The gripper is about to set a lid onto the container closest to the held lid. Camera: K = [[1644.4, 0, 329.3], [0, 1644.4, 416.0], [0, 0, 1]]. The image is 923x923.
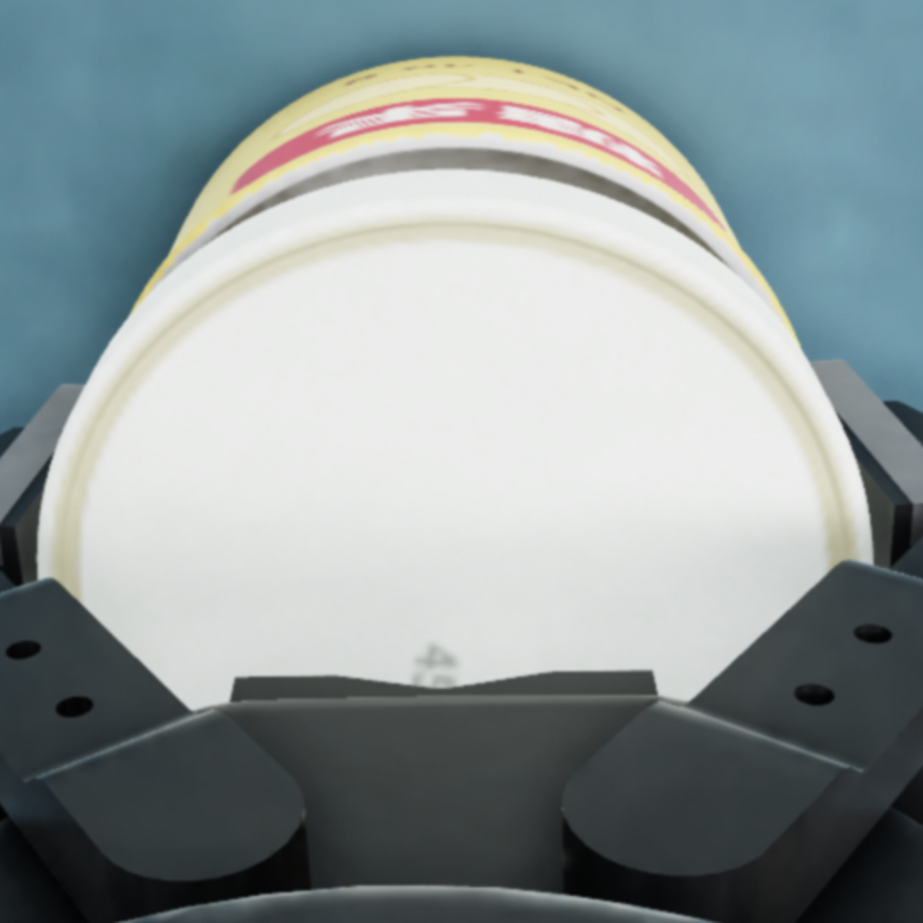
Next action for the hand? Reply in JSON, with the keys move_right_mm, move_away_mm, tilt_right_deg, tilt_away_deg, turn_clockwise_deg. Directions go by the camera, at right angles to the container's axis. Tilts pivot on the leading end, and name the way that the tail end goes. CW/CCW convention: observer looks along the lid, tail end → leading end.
{"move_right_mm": 0.5, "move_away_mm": -3.2, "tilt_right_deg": 0, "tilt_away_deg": 0, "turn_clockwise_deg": 0}

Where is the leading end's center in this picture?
[447, 554]

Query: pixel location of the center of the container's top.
[452, 486]

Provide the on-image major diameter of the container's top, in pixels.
728 px

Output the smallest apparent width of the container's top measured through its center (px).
650 px

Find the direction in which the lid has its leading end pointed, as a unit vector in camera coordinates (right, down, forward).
[0.07, -0.40, 0.91]

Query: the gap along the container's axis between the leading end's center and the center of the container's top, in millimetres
8.2 mm

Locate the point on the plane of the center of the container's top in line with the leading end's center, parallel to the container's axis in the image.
[447, 514]
